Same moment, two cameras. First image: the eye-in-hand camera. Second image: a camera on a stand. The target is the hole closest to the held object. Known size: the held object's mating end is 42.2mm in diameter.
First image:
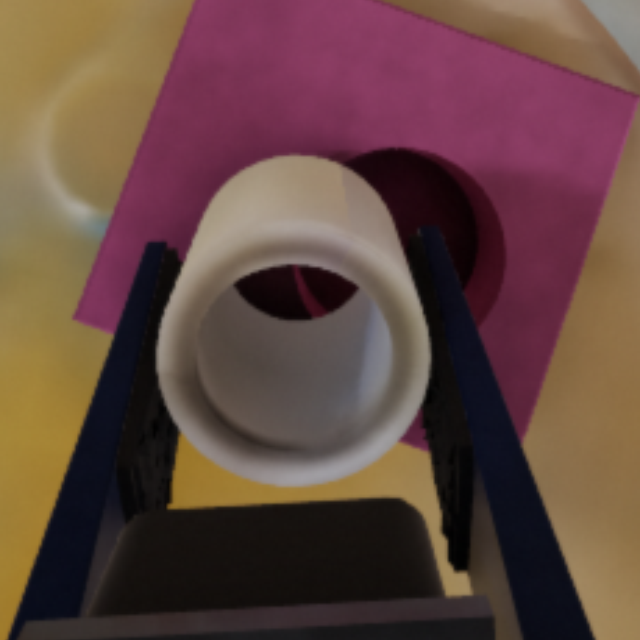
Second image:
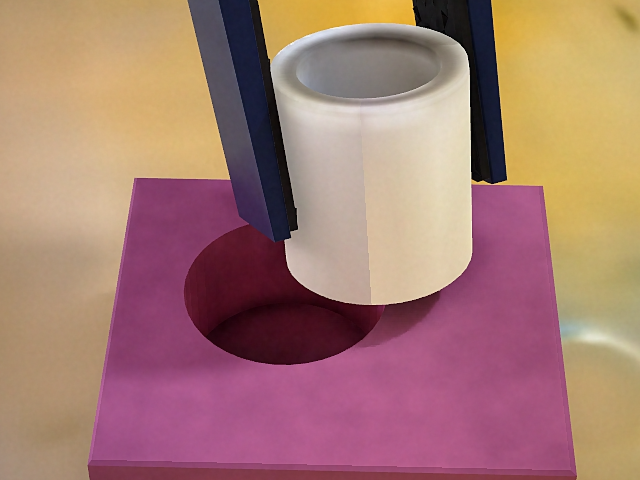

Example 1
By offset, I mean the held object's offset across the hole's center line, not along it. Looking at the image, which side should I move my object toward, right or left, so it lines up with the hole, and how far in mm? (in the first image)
Right, 22 mm
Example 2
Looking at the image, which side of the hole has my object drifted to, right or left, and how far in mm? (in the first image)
Left, 22 mm
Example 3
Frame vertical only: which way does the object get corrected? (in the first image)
Toward the bottom
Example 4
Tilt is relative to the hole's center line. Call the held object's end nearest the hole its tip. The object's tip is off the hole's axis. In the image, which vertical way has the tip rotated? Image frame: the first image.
Up
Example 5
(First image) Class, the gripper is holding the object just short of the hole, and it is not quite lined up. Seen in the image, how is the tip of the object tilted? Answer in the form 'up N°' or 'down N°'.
up 13°
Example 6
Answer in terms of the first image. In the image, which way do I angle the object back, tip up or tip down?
Tip down
